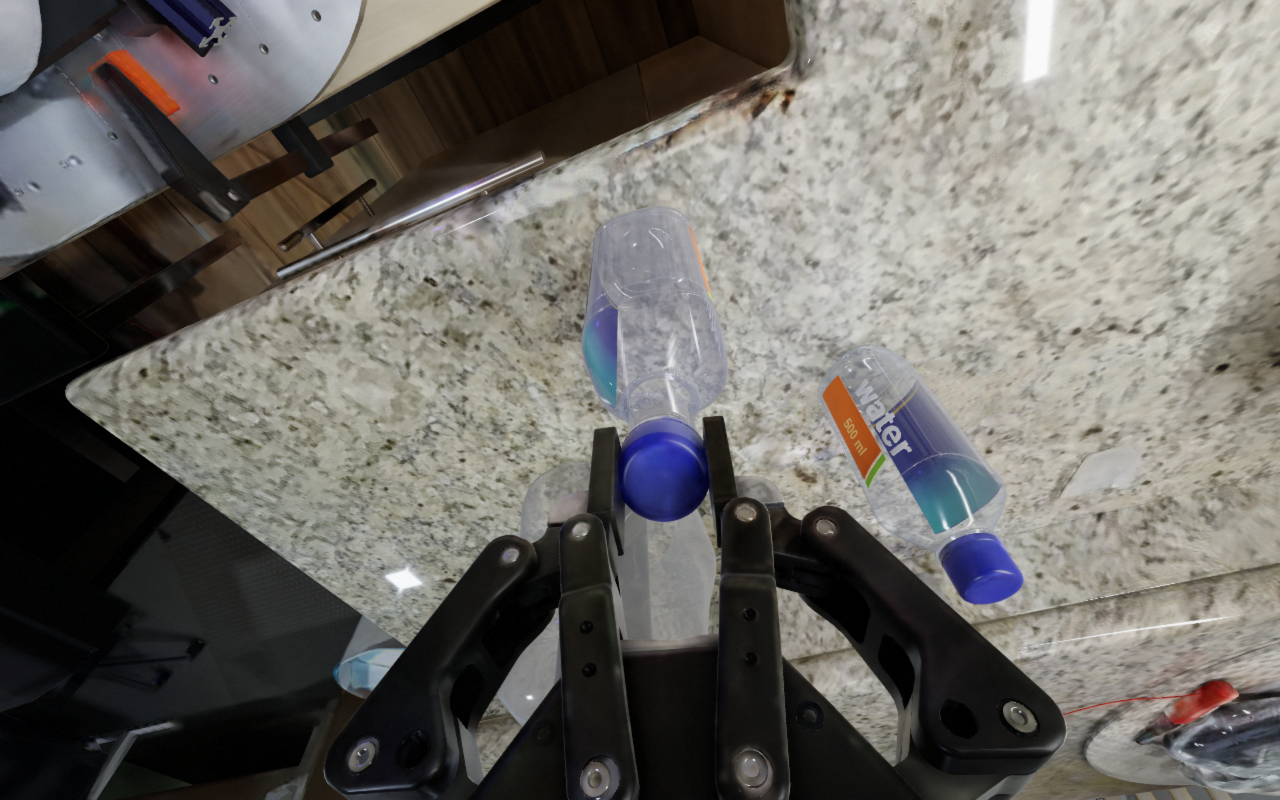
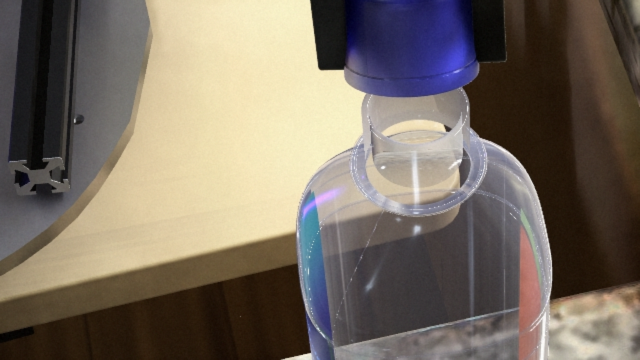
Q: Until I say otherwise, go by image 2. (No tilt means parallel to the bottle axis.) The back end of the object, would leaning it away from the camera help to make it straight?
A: No
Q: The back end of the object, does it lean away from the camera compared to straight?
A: Yes
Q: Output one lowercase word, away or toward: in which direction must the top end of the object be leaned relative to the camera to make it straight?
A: toward
